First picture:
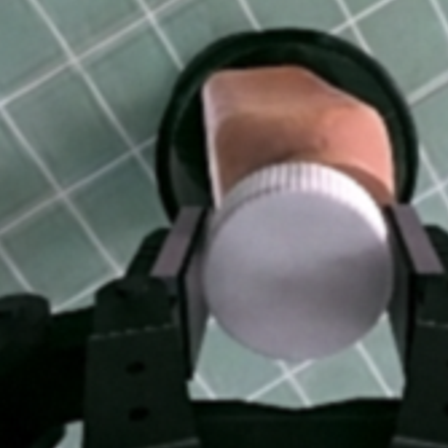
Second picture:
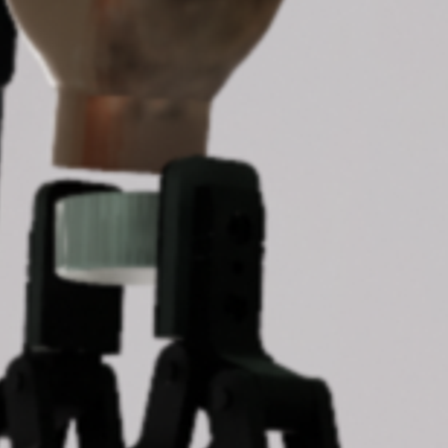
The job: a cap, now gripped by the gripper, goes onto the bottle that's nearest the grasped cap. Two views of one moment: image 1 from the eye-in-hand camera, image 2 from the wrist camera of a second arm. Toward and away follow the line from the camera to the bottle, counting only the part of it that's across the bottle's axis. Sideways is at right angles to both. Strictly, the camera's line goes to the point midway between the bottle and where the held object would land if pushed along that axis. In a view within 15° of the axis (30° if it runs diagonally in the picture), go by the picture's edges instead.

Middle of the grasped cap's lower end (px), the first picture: (297, 247)
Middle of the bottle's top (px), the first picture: (332, 234)
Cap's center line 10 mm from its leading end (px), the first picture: (297, 266)
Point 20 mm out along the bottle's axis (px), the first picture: (352, 265)
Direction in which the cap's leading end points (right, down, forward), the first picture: [0.00, -0.29, 0.96]
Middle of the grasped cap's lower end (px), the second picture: (149, 203)
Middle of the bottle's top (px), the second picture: (127, 170)
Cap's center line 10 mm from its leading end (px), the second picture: (147, 250)
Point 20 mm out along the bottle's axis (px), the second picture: (119, 262)
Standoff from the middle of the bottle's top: 6.5 mm
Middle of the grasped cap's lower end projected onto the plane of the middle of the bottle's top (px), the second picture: (152, 172)
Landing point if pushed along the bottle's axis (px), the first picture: (292, 237)

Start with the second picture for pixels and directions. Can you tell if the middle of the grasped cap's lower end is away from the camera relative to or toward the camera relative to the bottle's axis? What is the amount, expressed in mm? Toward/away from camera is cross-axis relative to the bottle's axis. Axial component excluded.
Toward, 7.7 mm

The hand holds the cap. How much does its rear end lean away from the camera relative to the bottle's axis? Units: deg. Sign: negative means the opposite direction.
-10

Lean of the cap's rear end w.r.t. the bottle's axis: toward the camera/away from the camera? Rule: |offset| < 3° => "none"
Toward

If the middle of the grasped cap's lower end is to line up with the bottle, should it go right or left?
Left

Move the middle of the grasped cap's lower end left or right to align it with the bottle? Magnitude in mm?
Left, 5.6 mm

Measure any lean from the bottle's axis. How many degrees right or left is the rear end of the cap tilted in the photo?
3° right.

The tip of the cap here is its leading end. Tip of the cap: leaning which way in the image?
Left

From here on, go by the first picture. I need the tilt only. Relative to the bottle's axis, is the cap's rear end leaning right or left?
Left

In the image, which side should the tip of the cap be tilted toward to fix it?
Left

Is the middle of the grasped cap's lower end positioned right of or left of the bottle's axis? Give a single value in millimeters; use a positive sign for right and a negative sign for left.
-8.6

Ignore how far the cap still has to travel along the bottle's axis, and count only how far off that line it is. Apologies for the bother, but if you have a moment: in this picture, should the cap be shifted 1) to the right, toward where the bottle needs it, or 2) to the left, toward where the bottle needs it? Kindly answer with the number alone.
1
